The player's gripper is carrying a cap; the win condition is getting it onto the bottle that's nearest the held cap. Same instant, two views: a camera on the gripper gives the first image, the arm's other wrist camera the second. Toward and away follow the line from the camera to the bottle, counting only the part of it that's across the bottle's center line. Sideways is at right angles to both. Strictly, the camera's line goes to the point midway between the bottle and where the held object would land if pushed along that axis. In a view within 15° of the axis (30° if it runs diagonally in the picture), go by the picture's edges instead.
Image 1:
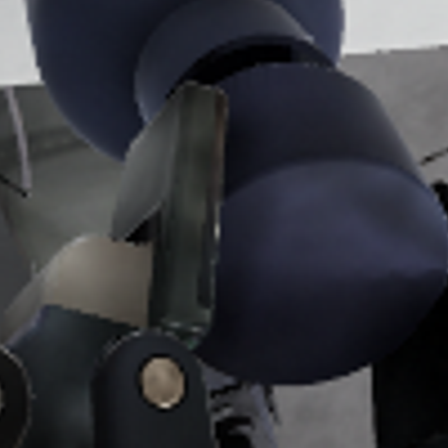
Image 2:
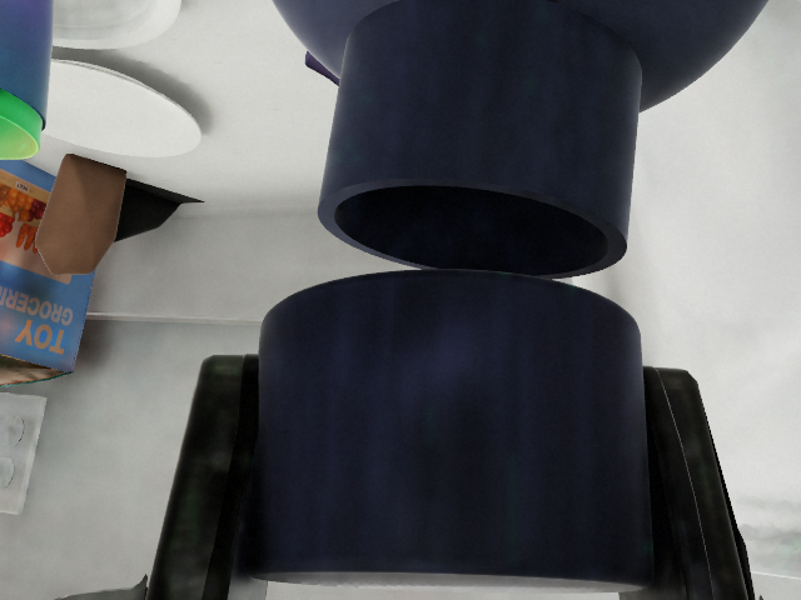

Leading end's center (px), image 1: (278, 168)
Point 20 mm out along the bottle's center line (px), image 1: (292, 185)
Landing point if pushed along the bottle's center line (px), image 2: (461, 231)

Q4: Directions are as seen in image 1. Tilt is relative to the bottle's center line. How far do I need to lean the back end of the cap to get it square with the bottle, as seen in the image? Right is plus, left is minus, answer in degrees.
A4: 9°

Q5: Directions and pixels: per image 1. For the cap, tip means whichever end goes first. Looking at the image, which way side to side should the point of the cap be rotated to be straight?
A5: Left
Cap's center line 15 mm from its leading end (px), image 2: (446, 465)
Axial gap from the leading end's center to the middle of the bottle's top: 12.3 mm
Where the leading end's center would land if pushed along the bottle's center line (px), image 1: (256, 133)
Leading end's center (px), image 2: (448, 333)

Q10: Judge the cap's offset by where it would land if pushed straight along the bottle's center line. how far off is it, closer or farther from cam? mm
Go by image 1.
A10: farther, 1.6 mm
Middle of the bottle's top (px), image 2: (469, 236)
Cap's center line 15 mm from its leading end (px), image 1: (296, 225)
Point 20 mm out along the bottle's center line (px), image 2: (447, 403)
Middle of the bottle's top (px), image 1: (255, 125)

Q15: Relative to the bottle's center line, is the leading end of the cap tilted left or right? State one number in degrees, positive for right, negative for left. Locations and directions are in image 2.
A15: -6

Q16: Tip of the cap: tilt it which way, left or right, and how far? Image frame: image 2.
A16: 6° to the right
